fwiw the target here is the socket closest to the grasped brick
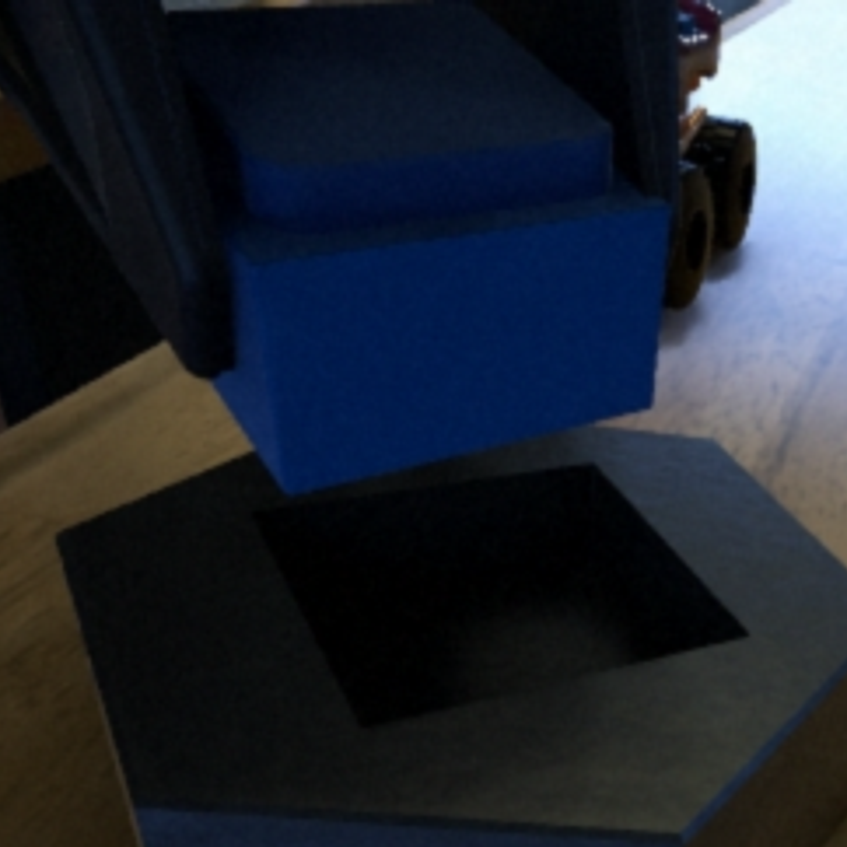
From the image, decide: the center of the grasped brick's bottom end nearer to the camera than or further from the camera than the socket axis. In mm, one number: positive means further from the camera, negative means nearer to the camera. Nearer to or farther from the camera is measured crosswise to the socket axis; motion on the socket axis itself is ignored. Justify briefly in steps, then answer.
Leading end at [402, 349], socket at [497, 573]
Gap along the axis ≈ 20.8 mm
Pushed straight in, it lands at [415, 548]
Its miss has a component of 26.0 px further from the camera
Scale that way ≈ 5.52 px/mm
Offset = 26.0 / 5.52 = 4.7 mm
Answer: 4.7
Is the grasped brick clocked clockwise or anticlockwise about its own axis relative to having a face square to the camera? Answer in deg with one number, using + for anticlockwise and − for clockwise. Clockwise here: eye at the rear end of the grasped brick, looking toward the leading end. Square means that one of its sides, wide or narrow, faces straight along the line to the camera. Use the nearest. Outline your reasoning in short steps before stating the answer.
Across its leading end, its midline runs from [209, 385] to [567, 318]
Square to the camera, that would run from [199, 346] to [587, 352]
So it's rolled about 21° anticlockwise
Answer: 21
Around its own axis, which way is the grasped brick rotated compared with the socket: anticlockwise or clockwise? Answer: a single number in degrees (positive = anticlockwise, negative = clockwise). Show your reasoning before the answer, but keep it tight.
Across its leading end, its midline runs from [209, 385] to [567, 318]
Matched to the socket, that would run from [203, 375] to [574, 326]
So it's rolled about 5° anticlockwise
Answer: 5
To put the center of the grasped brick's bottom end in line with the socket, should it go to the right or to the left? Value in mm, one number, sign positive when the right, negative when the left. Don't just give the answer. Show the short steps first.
Leading end at [402, 349], socket at [497, 573]
Gap along the axis ≈ 20.8 mm
Pushed straight in, it lands at [415, 548]
Its miss has a component of 80.8 px to the left
Scale that way ≈ 10.74 px/mm
Offset = 80.8 / 10.74 = 7.5 mm
Answer: 7.5
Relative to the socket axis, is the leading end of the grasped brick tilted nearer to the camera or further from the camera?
further
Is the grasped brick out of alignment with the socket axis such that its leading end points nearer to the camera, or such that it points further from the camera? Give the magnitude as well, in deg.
further, 9 deg
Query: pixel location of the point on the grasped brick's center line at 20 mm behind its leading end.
[385, 125]
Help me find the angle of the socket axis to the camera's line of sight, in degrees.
57 deg
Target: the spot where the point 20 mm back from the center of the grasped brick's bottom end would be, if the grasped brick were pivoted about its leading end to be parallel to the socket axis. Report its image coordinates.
[387, 111]
